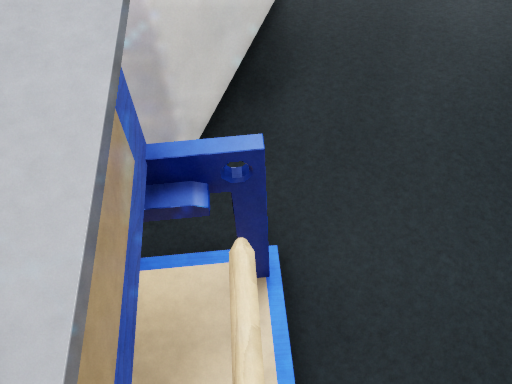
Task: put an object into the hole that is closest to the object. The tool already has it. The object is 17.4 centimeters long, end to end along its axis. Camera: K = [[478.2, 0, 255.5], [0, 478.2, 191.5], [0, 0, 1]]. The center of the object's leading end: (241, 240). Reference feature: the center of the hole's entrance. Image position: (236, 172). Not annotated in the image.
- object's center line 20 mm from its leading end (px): (243, 294)
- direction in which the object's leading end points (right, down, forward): [-0.06, -0.71, 0.70]
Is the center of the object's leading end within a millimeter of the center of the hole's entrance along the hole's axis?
no
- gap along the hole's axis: 33.2 mm
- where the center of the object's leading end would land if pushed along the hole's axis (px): (234, 161)
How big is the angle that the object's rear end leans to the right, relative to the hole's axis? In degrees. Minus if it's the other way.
-1.0
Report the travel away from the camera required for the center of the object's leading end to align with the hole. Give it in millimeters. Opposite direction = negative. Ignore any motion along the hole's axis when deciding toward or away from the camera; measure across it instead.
6.2
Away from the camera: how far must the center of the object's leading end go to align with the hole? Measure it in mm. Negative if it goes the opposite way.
6.2
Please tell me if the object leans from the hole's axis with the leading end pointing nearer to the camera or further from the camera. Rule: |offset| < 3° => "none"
further
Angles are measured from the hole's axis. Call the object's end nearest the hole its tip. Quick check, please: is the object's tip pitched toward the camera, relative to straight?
No
